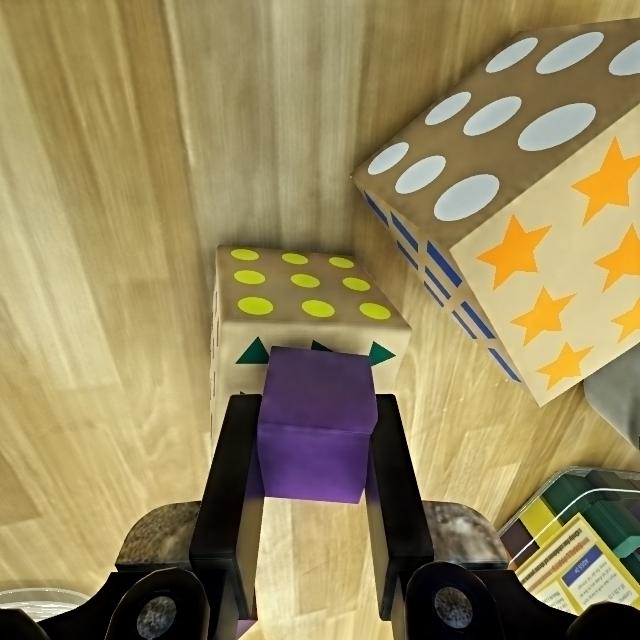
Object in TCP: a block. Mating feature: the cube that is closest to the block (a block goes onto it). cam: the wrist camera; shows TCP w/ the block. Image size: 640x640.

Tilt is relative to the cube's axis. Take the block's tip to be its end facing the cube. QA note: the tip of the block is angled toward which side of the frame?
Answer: Right
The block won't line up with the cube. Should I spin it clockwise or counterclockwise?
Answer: Spin it 4° clockwise.
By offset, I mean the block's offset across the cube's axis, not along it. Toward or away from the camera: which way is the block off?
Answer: Toward the camera
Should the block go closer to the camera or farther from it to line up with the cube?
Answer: Farther
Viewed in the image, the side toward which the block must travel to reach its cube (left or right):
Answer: Left
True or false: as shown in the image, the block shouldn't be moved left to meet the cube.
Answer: False
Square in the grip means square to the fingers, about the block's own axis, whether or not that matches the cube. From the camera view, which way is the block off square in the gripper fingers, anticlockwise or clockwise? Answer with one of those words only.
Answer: clockwise
